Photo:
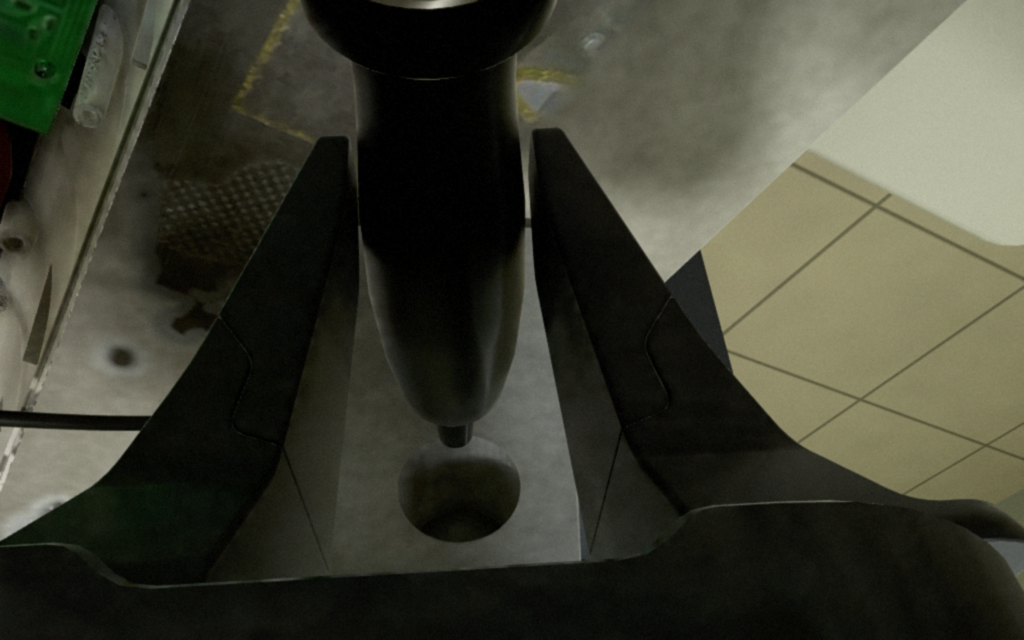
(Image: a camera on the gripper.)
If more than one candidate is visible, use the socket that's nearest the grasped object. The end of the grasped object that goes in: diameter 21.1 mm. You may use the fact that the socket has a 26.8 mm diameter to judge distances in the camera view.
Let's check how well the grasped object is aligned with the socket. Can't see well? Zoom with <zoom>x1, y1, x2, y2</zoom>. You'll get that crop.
<zoom>220, 140, 720, 640</zoom>
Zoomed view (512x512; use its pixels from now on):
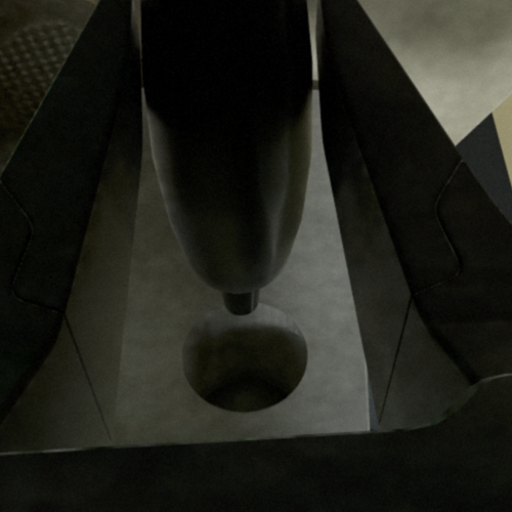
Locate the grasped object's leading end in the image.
(241, 298)
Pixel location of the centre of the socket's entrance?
(244, 354)
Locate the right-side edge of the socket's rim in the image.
(307, 351)
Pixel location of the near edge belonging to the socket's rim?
(247, 412)
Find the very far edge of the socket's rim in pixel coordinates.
(242, 301)
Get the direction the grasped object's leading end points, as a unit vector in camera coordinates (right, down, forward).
[-0.03, 0.47, 0.88]
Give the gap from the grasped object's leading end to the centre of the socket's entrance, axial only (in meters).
0.0186 m
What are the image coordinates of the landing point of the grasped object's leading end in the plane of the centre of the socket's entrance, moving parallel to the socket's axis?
(243, 346)
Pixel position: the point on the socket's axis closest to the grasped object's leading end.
(242, 307)
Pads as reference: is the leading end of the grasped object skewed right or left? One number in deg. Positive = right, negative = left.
0
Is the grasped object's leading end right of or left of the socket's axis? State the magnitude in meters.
Left, 0.0003 m
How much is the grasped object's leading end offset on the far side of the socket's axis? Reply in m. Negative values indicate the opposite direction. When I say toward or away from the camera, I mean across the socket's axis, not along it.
+0.0021
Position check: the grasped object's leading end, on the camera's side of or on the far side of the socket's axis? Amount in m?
Far side, 0.0021 m
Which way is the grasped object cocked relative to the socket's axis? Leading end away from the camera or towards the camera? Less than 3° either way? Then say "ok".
Away
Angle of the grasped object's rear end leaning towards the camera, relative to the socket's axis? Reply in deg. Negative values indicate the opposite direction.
+11
